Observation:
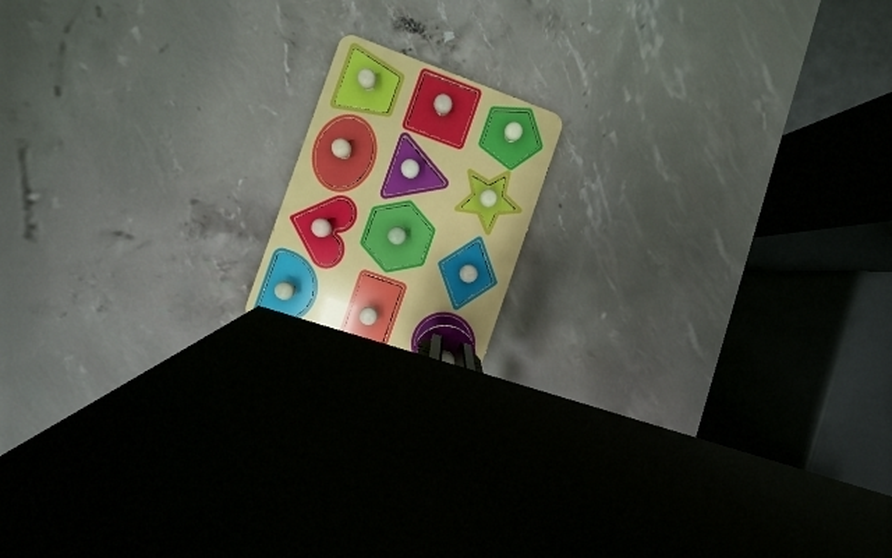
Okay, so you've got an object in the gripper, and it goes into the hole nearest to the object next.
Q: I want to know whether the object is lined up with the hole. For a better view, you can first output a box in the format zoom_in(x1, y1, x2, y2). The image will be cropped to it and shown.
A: zoom_in(370, 270, 510, 410)
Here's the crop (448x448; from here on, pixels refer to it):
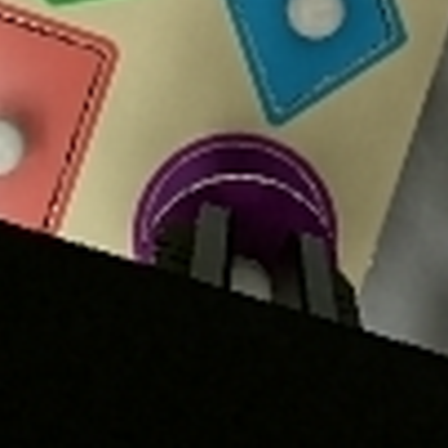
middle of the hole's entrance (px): [235, 236]
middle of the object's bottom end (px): [238, 273]
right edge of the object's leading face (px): [338, 272]
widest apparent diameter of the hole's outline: 183 px
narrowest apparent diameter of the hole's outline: 177 px
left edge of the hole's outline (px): [144, 237]
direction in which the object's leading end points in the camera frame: [-0.04, -0.08, 1.00]
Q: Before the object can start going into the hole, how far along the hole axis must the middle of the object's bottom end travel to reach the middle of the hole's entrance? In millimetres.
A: Hard to tell when looking along the axis: about 5 to 30 mm. A side view would settle it.
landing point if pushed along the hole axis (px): [232, 244]
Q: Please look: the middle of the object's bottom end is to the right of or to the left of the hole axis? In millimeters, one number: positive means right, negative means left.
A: -1
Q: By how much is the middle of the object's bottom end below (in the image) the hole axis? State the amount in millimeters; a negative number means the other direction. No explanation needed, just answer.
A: 2
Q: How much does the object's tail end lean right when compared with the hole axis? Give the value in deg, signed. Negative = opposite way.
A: -1
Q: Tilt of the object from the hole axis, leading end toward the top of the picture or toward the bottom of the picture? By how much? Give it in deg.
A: up, 5°
